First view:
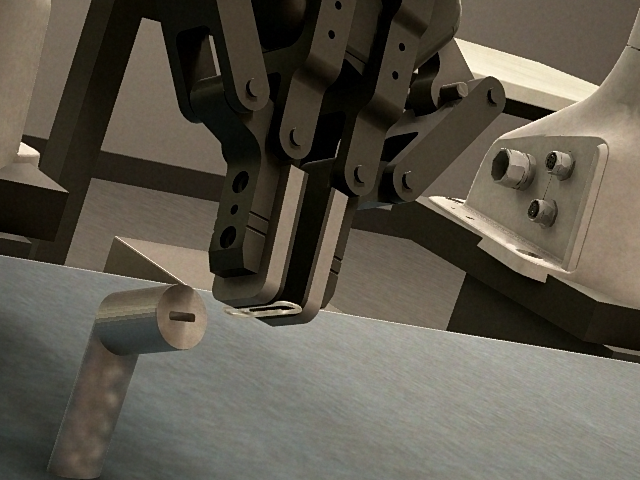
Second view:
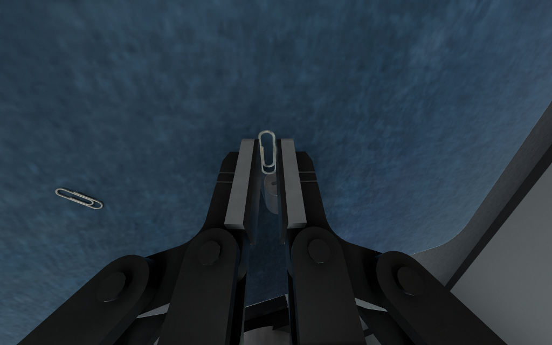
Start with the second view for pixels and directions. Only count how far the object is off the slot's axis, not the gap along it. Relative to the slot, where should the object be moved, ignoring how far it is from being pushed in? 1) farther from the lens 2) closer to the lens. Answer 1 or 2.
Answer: 1

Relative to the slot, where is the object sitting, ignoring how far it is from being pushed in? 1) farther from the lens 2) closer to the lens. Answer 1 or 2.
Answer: 2

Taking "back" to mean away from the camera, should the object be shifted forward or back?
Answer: back

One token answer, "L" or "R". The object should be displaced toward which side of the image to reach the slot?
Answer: R

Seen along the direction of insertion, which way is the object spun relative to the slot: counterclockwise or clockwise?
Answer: It's spun clockwise.
